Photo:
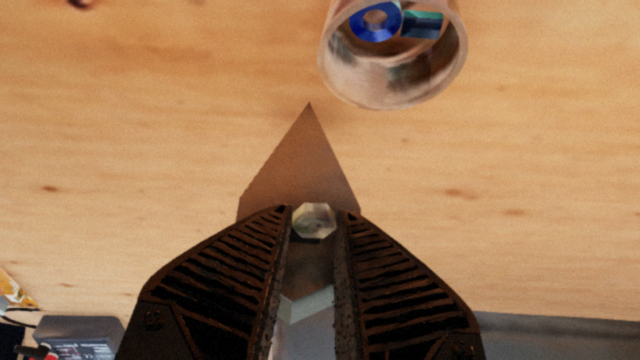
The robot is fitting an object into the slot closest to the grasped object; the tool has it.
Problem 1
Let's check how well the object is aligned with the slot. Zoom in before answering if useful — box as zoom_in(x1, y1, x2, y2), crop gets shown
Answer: zoom_in(240, 160, 380, 300)
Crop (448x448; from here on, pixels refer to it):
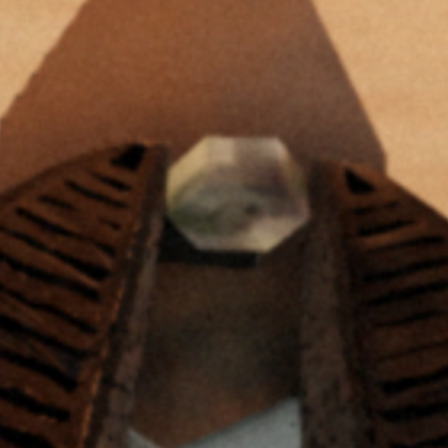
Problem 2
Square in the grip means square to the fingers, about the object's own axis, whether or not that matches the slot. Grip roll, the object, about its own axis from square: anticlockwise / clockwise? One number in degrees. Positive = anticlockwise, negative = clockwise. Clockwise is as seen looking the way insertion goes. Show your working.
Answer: Across its leading end, its midline runs from [189, 226] to [275, 228]
Square in the fingers, that would run from [189, 223] to [275, 232]
So it's rolled about 6° anticlockwise
Answer: 6
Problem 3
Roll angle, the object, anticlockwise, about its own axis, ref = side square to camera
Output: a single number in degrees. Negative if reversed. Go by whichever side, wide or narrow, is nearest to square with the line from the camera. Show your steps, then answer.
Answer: Across its leading end, its midline runs from [189, 226] to [275, 228]
Square to the camera, that would run from [189, 220] to [275, 234]
So it's rolled about 9° anticlockwise
Answer: 9
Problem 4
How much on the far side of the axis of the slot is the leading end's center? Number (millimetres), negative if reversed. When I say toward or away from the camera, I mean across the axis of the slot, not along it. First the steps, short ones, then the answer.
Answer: Leading end at [232, 227], slot at [186, 233]
Gap along the axis ≈ 5.6 mm
Pushed straight in, it lands at [228, 256]
Its miss has a component of 17.9 px nearer to the camera
Scale that way ≈ 8.92 px/mm
Offset = 17.9 / 8.92 = 2.0 mm
Answer: -2.0
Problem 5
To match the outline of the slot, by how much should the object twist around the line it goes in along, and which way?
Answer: Clockwise, 5°.
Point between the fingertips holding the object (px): [239, 179]
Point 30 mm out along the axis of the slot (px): [204, 53]
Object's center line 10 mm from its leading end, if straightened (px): [240, 171]
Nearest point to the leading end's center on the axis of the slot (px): [188, 204]
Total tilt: 2°
